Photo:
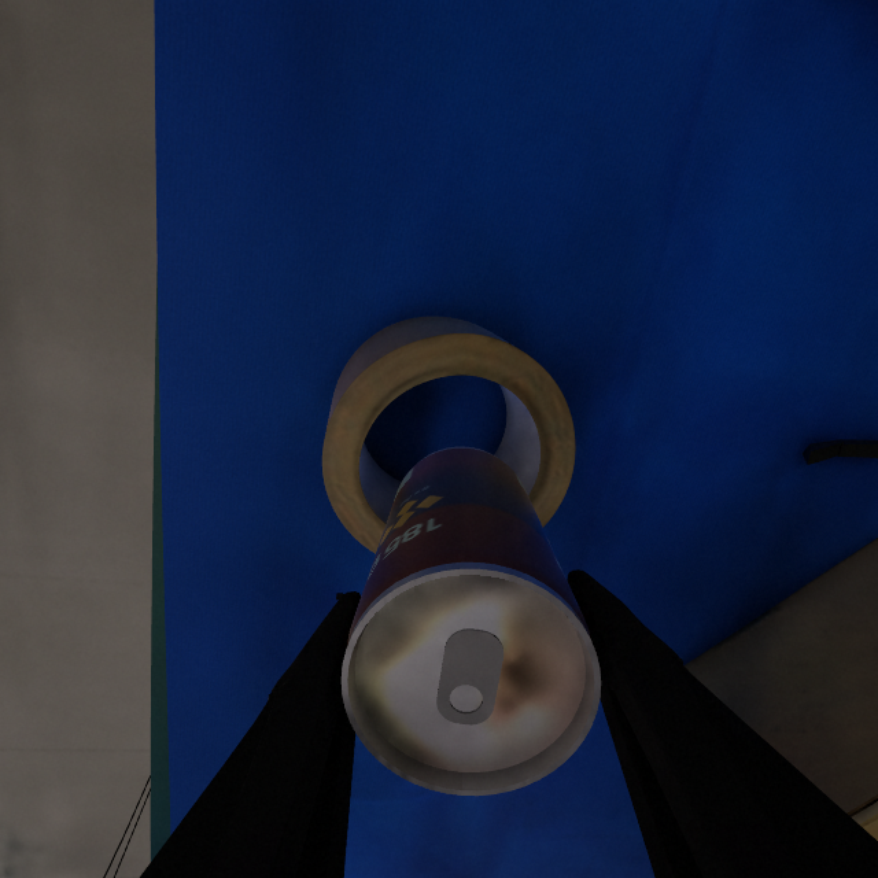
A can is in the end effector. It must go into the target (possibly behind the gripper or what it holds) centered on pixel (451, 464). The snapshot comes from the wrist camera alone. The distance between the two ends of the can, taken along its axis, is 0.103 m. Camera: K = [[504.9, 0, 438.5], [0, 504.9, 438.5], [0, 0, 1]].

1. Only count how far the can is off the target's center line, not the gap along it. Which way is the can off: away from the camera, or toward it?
away
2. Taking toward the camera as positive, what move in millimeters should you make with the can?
11.6 mm
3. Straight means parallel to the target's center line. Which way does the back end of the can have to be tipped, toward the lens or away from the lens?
Away from the lens
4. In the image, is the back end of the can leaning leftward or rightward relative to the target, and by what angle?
Leftward, 6°
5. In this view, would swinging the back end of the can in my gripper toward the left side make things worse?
Yes
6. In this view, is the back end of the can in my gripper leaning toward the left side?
Yes
